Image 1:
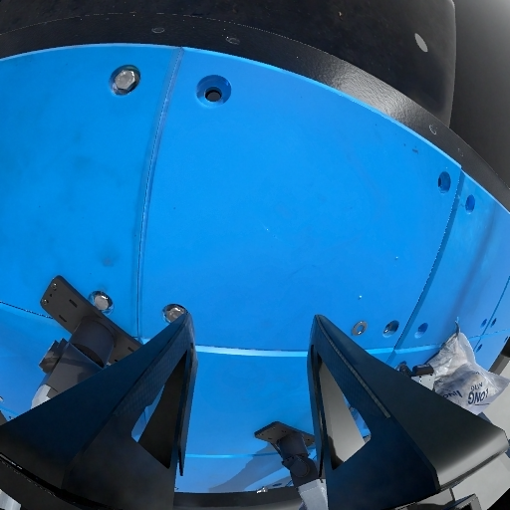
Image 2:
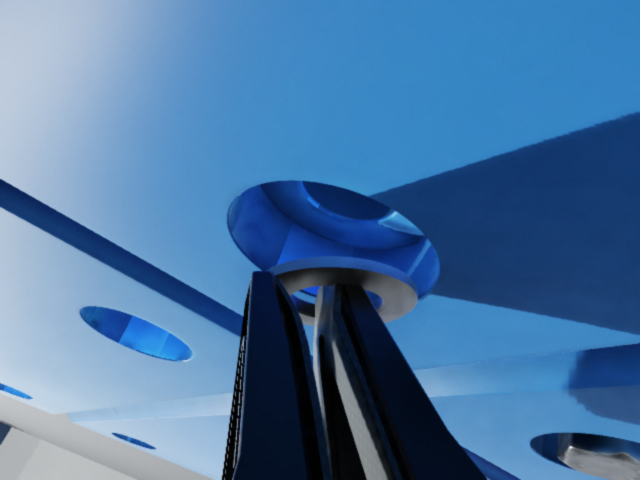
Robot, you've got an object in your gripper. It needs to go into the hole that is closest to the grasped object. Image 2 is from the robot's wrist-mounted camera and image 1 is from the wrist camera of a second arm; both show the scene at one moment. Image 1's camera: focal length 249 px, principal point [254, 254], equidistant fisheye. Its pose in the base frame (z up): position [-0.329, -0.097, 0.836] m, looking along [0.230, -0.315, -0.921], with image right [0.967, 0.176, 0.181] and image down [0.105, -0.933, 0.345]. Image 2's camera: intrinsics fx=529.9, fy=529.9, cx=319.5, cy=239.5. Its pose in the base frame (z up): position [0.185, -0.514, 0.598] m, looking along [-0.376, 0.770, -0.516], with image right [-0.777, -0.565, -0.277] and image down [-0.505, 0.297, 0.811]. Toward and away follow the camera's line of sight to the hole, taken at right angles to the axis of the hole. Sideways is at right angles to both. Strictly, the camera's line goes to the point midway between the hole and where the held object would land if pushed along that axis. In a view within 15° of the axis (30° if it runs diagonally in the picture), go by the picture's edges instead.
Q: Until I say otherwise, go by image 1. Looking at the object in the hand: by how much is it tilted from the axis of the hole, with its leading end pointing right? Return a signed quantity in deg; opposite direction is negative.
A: 11

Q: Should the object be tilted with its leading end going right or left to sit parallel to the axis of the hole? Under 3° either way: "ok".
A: Left

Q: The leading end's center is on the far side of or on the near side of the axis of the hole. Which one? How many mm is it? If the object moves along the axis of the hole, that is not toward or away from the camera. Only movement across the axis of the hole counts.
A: 5.2 mm to the near side

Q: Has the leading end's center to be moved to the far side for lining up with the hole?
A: Yes

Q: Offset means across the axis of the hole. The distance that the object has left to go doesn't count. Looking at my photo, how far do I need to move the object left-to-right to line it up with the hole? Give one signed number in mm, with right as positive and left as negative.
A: +1.2 mm

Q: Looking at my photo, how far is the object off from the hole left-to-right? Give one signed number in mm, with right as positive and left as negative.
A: -1.2 mm
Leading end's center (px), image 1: [400, 368]
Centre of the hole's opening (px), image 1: [400, 367]
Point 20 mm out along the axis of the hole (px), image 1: [404, 372]
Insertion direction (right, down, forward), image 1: [-0.18, -0.35, 0.92]
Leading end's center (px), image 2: [336, 289]
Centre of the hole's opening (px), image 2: [329, 253]
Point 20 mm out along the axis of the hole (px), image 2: [296, 352]
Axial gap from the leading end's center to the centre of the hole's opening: 4.7 mm
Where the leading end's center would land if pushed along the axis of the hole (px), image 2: [342, 268]
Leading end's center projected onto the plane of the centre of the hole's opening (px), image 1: [399, 366]
